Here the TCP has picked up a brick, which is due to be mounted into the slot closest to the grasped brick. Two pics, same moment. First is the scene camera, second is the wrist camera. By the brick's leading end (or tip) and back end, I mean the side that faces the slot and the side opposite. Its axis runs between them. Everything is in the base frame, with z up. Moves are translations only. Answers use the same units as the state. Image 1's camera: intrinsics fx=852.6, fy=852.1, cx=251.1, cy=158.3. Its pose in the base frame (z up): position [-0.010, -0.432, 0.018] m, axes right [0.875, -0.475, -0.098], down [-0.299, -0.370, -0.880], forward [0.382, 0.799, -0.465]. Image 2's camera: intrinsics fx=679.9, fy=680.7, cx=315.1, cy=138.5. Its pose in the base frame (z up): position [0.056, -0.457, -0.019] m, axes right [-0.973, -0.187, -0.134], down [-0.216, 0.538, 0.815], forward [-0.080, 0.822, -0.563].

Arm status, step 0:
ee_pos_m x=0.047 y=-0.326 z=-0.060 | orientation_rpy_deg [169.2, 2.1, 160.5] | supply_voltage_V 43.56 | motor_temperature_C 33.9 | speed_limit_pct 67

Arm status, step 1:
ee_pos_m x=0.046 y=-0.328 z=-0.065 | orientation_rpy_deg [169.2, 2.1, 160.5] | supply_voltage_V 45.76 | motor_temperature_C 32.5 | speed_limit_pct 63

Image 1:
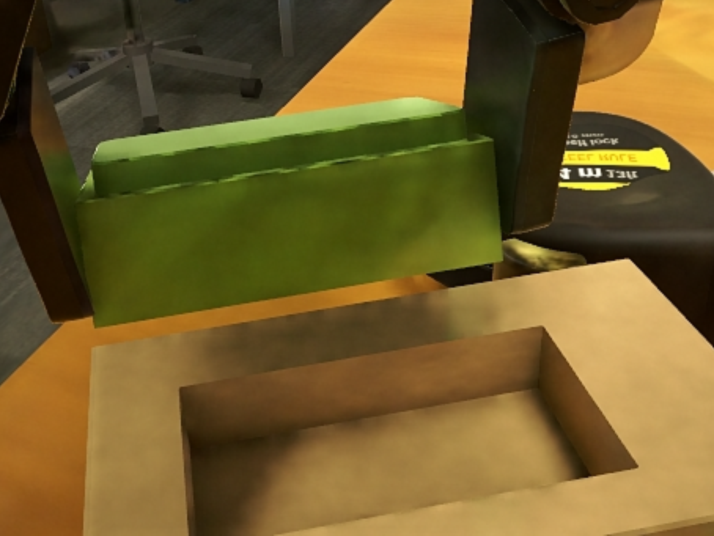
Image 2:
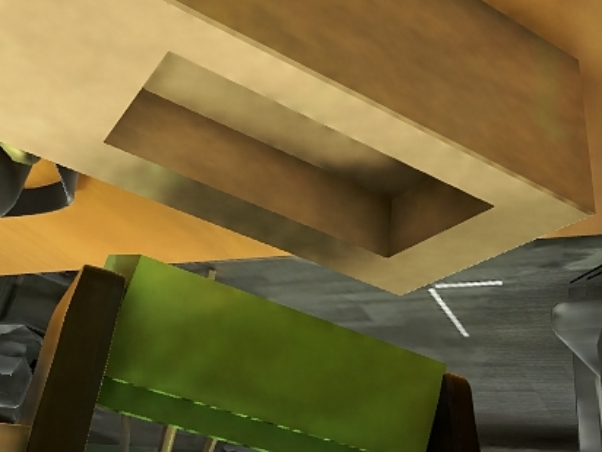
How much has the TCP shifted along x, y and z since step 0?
x=-0.001 y=-0.002 z=-0.005
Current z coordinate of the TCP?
-0.065
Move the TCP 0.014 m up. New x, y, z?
x=0.046 y=-0.328 z=-0.051
